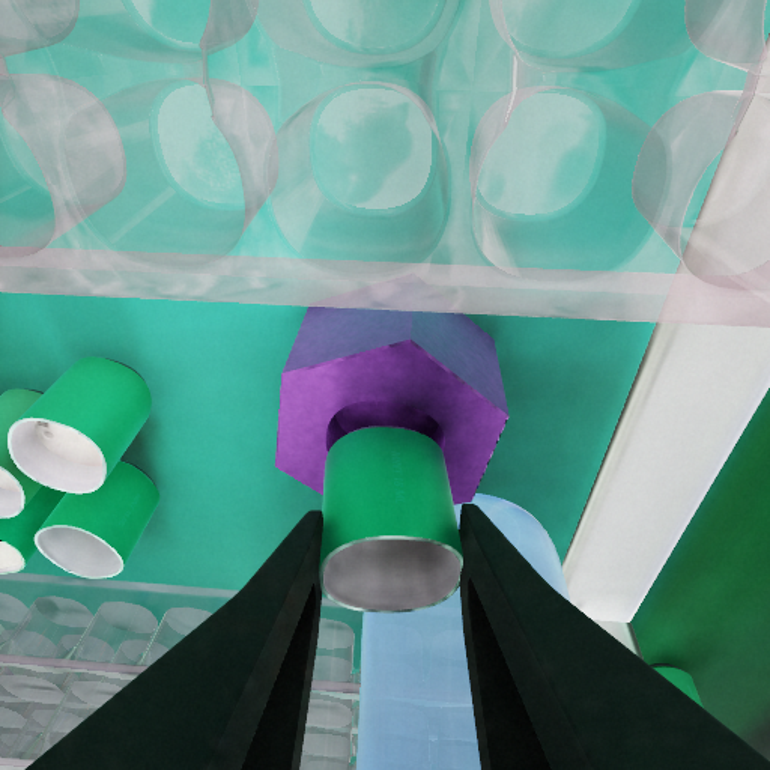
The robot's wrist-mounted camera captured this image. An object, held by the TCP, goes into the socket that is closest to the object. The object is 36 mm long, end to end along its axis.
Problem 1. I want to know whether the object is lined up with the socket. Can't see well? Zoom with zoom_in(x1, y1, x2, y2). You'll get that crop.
zoom_in(230, 330, 490, 590)
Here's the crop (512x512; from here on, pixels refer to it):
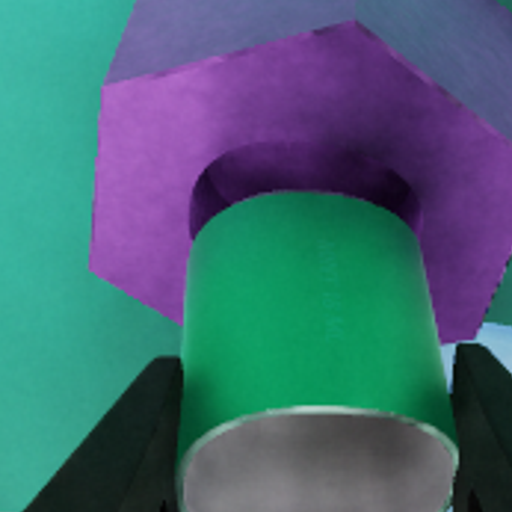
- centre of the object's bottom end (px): x=302, y=249
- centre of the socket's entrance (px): x=303, y=226
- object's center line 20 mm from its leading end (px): x=310, y=370
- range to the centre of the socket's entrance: 13.6 cm
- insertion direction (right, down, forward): [0.07, -0.60, 0.80]
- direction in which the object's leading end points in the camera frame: [-0.05, -0.61, 0.79]
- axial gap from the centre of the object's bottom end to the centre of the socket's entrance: 2.7 mm
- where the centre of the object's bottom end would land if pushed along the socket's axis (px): x=303, y=235

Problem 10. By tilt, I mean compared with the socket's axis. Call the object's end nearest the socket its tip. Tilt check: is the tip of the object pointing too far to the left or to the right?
left

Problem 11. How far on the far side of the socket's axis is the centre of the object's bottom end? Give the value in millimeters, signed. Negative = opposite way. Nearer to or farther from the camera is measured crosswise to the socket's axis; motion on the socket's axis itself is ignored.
1.6
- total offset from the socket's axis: 1.6 mm
